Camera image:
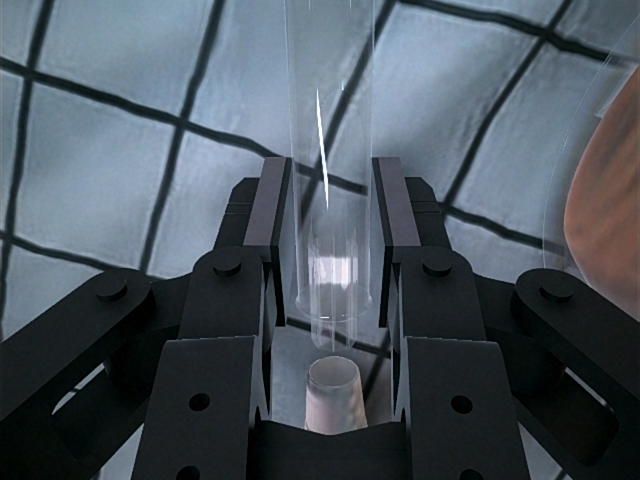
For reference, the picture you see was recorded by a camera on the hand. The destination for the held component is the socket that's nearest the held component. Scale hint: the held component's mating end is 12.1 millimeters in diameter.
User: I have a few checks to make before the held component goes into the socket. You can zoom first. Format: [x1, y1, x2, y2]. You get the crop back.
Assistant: [200, 230, 450, 480]
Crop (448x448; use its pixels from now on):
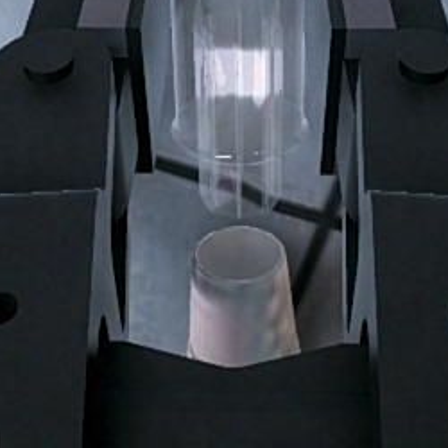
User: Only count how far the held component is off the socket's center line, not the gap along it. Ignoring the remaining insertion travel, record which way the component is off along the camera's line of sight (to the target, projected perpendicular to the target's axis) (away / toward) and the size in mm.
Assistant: Away, 4 mm
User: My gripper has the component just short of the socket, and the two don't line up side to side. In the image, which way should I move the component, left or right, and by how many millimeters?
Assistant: Left, 1 mm
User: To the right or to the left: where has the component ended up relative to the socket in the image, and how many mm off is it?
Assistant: To the right, 1 mm
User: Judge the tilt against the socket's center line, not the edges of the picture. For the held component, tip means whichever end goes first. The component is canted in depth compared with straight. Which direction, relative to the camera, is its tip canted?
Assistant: Away from the camera
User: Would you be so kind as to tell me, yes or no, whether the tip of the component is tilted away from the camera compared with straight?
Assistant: Yes
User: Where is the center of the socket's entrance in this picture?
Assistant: (238, 252)
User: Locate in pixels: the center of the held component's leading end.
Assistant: (240, 194)
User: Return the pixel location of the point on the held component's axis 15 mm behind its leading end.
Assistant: (239, 112)
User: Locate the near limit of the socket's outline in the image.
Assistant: (240, 280)
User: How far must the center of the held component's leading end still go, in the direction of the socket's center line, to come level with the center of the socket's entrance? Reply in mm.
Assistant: 9 mm
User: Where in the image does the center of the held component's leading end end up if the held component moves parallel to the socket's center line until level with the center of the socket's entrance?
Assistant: (242, 238)
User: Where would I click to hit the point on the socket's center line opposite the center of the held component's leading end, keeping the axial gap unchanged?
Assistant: (236, 207)
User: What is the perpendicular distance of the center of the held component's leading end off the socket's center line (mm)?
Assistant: 4
